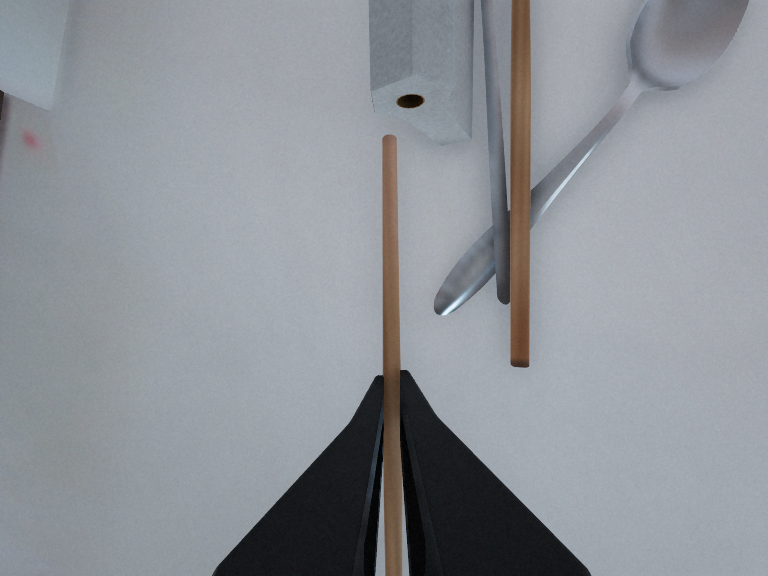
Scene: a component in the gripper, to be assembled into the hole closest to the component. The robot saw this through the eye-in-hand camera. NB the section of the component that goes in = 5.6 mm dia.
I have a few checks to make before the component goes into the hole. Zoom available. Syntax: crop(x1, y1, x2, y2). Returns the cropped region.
crop(280, 30, 480, 230)
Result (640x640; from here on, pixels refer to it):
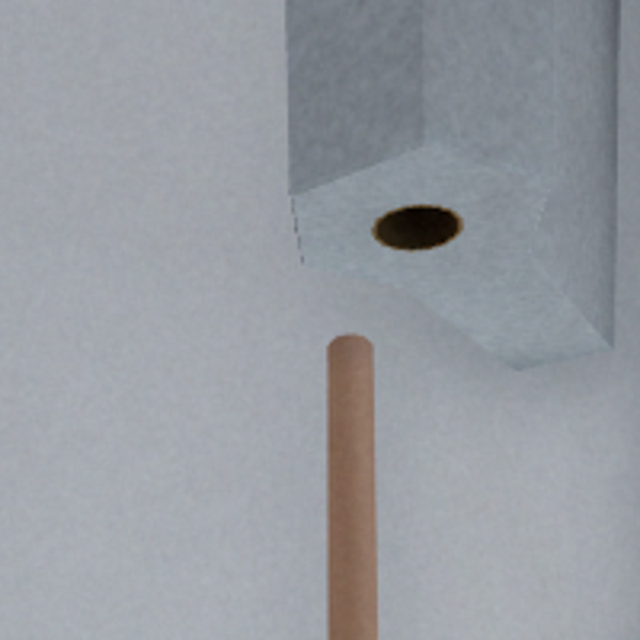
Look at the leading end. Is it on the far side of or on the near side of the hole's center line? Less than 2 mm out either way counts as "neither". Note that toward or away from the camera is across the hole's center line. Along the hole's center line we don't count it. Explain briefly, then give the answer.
Leading end at (350, 338), hole at (417, 228)
Gap along the axis ≈ 11.9 mm
Pushed straight in, it lands at (348, 208)
Its miss has a component of 23.4 px to the near side
Scale that way ≈ 5.29 px/mm
Offset = 23.4 / 5.29 = 4.4 mm
Answer: near side
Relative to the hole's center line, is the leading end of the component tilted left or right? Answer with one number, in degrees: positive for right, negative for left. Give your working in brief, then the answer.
Leading end at (350, 338)
10 mm back along its center line: (351, 447)
If it were straight, that would be at (351, 444)
The difference has a component of 0.9 px left
At about 10.03 px/mm, that's 0.9 / 10.03 = 0.1 mm
Its rear end leans asin(0.1 / 10) = 1° that way, so its leading end points right
Answer: 1
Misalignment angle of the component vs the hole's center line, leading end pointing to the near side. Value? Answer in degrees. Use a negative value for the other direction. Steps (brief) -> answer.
Leading end at (350, 338)
10 mm back along its center line: (351, 447)
If it were straight, that would be at (351, 444)
The difference has a component of 3.0 px to the far side
At about 2.87 px/mm, that's 3.0 / 2.87 = 1.0 mm
Its rear end leans asin(1.0 / 10) = 6° that way, so its leading end points to the near side
Answer: 6
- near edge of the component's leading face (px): (349, 331)
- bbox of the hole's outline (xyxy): [376, 207, 458, 249]
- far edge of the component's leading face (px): (351, 345)
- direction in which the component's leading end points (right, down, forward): [-0.01, -0.98, -0.22]
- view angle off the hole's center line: 64°
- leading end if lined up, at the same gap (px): (418, 352)
